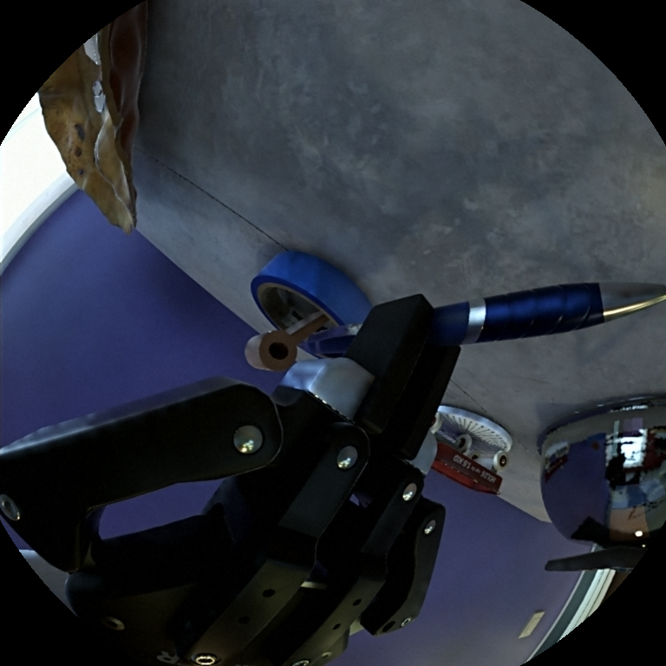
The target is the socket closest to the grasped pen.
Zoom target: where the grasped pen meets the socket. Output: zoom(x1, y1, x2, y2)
zoom(250, 290, 360, 400)
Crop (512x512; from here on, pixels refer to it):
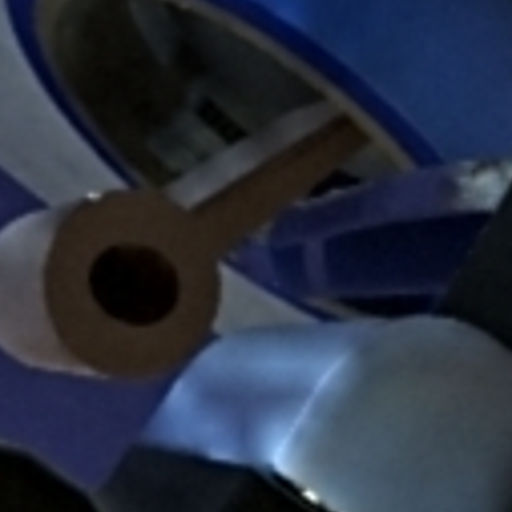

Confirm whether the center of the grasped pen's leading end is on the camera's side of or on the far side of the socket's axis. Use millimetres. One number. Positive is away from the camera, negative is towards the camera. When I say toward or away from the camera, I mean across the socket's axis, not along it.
4.7

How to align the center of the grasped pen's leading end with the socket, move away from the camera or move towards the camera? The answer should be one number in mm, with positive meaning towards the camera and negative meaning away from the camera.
4.7

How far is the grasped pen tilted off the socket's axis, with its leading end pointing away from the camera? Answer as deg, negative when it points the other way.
0
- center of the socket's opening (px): [134, 284]
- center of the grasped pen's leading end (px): [256, 257]
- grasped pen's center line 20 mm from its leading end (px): [341, 246]
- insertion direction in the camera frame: [-0.52, 0.08, 0.85]
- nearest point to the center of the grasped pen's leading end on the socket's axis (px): [220, 278]
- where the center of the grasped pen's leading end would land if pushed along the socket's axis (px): [165, 267]
